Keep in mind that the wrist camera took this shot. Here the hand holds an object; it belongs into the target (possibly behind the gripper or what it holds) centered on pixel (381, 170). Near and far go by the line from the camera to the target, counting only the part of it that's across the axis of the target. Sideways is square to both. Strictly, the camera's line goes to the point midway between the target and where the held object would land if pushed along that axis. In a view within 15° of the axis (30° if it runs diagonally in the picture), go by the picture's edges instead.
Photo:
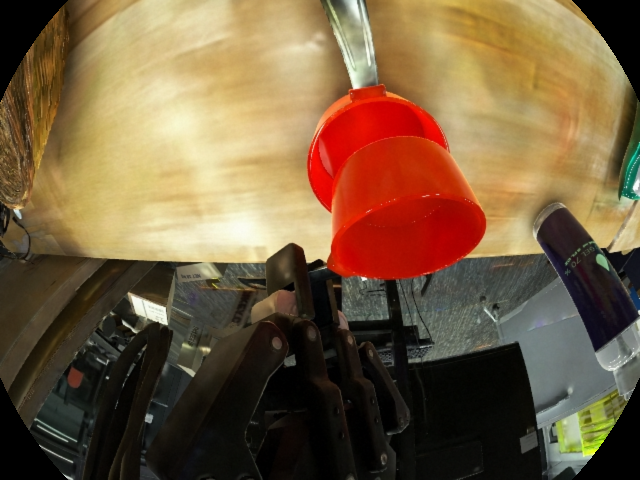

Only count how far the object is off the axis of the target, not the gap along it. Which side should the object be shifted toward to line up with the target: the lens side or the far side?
the lens side
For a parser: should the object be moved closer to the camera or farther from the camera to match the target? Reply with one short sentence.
It should be moved closer to the camera.
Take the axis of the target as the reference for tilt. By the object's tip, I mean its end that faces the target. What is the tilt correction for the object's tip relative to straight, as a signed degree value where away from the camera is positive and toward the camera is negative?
+14.7°
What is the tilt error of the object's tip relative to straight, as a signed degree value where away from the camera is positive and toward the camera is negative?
-14.7°
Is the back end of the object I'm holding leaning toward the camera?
No.
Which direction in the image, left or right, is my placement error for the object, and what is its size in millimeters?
Right, 4 mm
